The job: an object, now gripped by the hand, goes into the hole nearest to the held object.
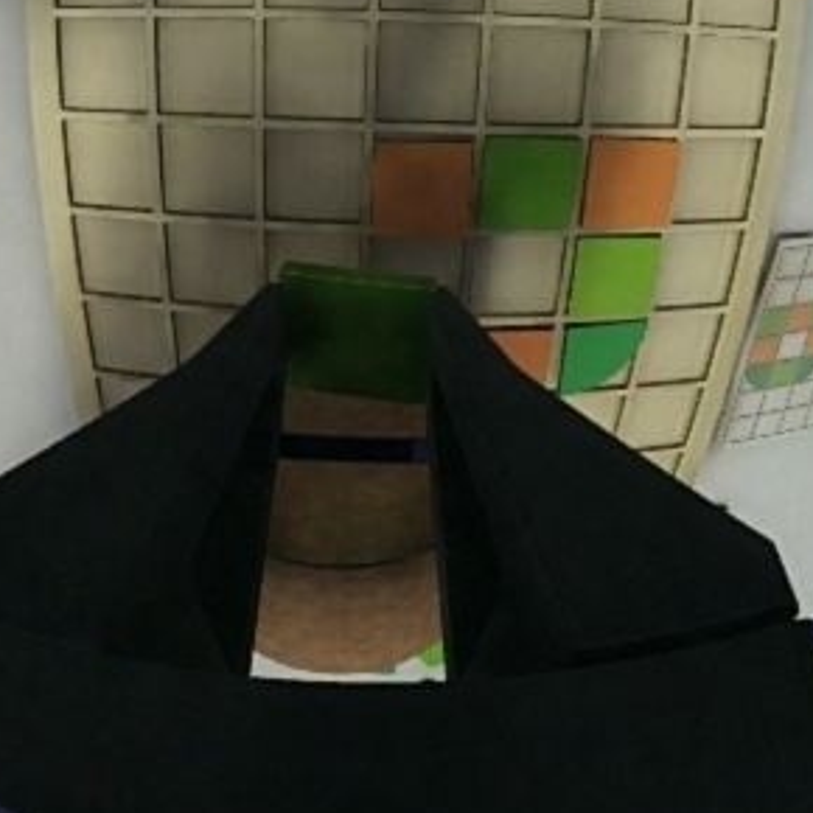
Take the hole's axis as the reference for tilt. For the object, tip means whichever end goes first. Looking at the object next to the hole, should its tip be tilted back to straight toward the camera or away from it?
Its tip should be tilted back toward the camera.
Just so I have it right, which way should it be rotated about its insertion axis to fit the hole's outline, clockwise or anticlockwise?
Anticlockwise
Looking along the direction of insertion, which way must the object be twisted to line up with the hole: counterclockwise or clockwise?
counterclockwise
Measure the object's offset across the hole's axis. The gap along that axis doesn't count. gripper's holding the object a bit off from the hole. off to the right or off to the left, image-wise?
to the right
